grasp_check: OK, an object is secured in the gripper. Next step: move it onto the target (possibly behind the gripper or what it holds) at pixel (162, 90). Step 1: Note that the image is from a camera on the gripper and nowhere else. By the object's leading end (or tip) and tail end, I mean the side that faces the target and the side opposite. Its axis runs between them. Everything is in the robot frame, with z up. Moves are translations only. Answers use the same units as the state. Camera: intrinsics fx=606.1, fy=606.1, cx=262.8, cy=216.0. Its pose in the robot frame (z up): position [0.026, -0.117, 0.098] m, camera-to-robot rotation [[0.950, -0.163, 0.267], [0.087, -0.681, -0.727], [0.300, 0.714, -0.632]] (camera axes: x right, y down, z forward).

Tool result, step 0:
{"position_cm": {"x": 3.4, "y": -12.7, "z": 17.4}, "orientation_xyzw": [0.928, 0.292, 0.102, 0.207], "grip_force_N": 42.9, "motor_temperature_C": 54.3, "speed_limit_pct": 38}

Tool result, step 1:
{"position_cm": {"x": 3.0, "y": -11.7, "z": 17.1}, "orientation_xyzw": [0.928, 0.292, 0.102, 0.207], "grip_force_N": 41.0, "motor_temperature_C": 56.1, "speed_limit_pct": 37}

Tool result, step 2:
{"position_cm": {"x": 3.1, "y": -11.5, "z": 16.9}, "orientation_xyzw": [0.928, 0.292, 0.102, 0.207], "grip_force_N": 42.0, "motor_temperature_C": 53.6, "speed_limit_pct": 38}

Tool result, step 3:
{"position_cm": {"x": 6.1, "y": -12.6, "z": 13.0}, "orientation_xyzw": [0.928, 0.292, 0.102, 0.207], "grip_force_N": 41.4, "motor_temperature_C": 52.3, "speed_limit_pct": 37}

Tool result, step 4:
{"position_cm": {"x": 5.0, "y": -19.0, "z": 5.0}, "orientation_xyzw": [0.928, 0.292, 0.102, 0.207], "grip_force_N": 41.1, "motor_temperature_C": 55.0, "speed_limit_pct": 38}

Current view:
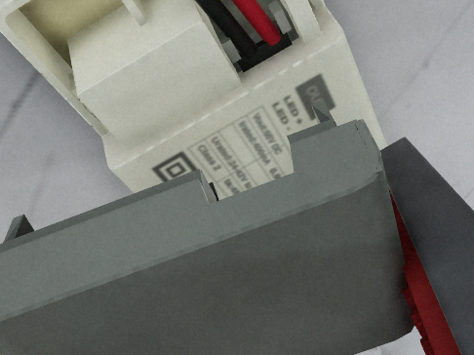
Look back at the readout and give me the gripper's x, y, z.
{"x": 5.0, "y": -19.0, "z": 5.0}

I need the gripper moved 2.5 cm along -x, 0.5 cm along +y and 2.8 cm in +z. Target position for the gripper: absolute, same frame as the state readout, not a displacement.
{"x": 2.5, "y": -18.5, "z": 7.8}
